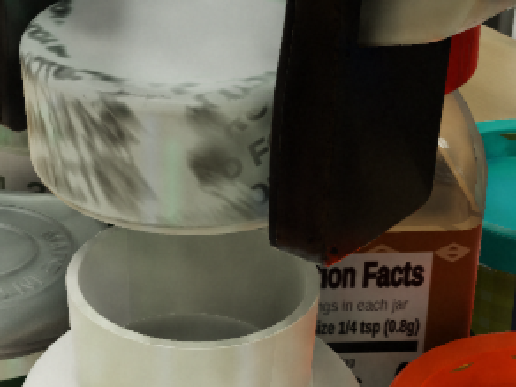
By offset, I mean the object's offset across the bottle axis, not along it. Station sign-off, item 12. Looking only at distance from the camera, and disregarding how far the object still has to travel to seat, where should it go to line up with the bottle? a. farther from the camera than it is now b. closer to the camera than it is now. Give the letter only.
b
